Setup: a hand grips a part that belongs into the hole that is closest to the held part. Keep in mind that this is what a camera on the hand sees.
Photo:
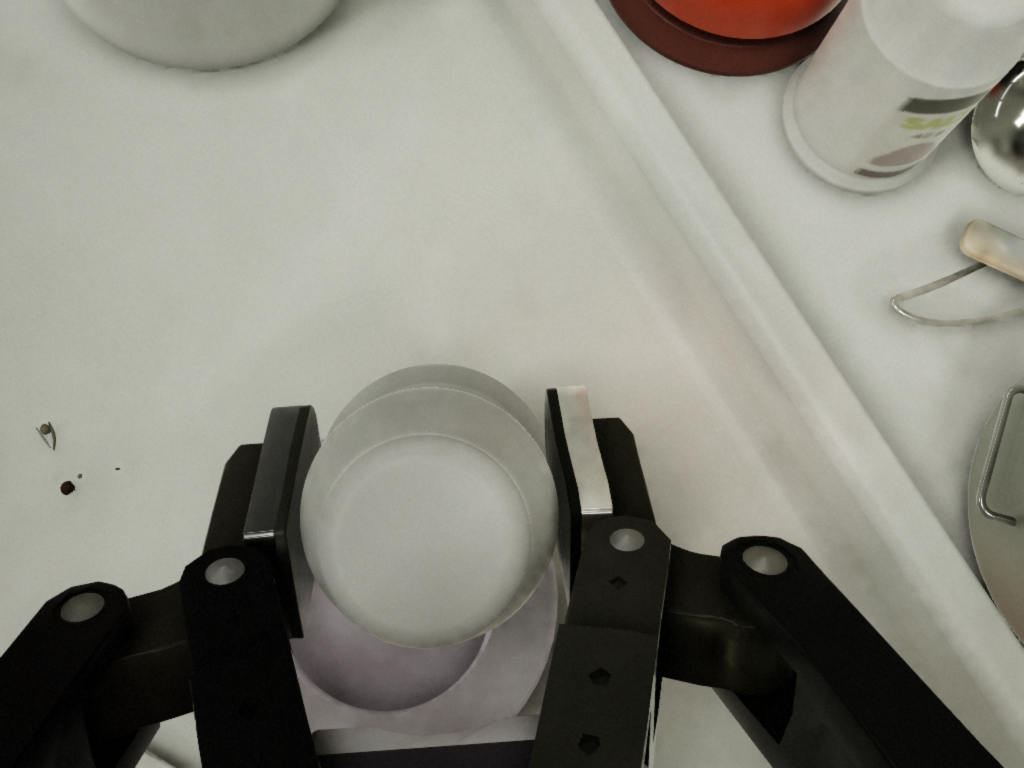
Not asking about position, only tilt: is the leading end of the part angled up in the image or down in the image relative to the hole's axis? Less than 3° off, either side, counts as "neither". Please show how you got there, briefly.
Leading end at [437, 481]
50 mm back along its center line: [428, 522]
If it were straight, that would be at [442, 424]
The difference has a component of 96.0 px down in the image
At about 6.77 px/mm, that's 96.0 / 6.77 = 14.2 mm
Its back end leans asin(14.2 / 50) = 16° that way, so its leading end points up in the image
Answer: Up
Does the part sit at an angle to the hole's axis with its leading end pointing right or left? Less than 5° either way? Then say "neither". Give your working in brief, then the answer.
Leading end at [437, 481]
50 mm back along its center line: [428, 522]
If it were straight, that would be at [442, 424]
The difference has a component of 11.9 px left
At about 6.87 px/mm, that's 11.9 / 6.87 = 1.7 mm
Its back end leans asin(1.7 / 50) = 2° that way, so its leading end points right
Answer: neither
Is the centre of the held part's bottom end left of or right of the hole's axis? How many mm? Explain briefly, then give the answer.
Leading end at [437, 481], hole at [384, 597]
Gap along the axis ≈ 21.6 mm
Pushed straight in, it lands at [435, 499]
Its miss has a component of 48.8 px right
Scale that way ≈ 4.87 px/mm
Offset = 48.8 / 4.87 = 10.0 mm
Answer: 10.0 mm right
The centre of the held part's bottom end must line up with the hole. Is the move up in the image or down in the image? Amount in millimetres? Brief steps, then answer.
Leading end at [437, 481], hole at [384, 597]
Gap along the axis ≈ 21.6 mm
Pushed straight in, it lands at [435, 499]
Its miss has a component of 98.2 px up in the image
Scale that way ≈ 4.87 px/mm
Offset = 98.2 / 4.87 = 20.2 mm
Answer: 20.2 mm down
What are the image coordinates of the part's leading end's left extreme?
[318, 479]
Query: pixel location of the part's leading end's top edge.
[438, 363]
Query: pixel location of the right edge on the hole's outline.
[496, 597]
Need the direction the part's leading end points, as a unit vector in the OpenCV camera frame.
[-0.04, -0.03, 1.00]
